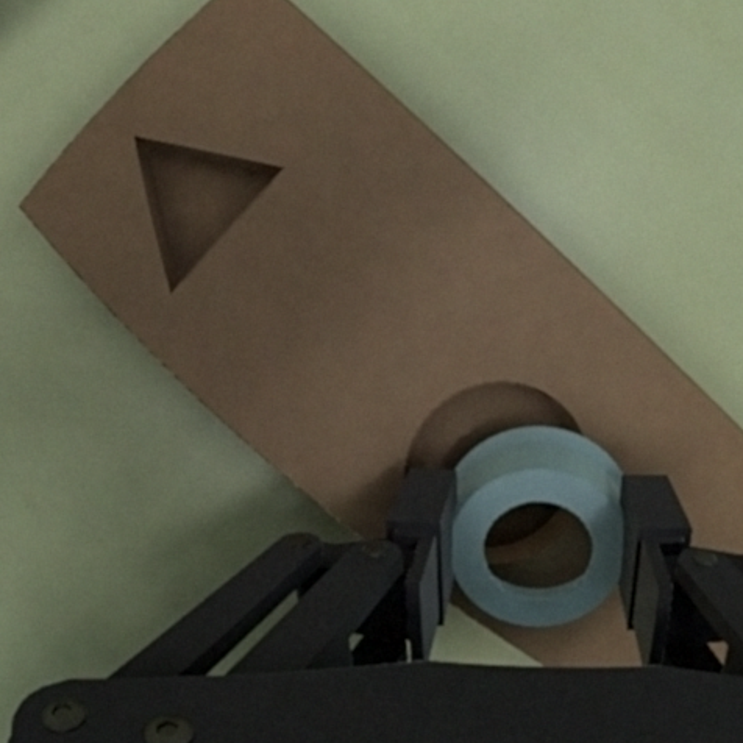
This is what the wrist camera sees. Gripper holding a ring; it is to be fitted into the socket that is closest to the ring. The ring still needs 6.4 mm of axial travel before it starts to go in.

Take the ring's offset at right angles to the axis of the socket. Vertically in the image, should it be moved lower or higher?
Higher

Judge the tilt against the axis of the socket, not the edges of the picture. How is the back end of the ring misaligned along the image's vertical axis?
Tilted down

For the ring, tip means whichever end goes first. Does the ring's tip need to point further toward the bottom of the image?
Yes

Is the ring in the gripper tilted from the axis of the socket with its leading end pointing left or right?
right

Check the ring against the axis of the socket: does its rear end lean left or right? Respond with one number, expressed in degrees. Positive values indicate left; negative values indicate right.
14.9

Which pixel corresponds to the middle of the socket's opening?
(500, 475)

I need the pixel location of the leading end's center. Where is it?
(537, 517)

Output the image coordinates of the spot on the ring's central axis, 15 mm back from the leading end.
(538, 551)

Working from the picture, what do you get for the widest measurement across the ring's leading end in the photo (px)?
191 px

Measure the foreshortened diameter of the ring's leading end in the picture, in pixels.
174 px

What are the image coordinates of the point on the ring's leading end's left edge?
(441, 514)

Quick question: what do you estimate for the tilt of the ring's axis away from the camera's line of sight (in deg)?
21.8 degrees

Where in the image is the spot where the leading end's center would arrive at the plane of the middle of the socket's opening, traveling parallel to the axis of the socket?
(528, 508)
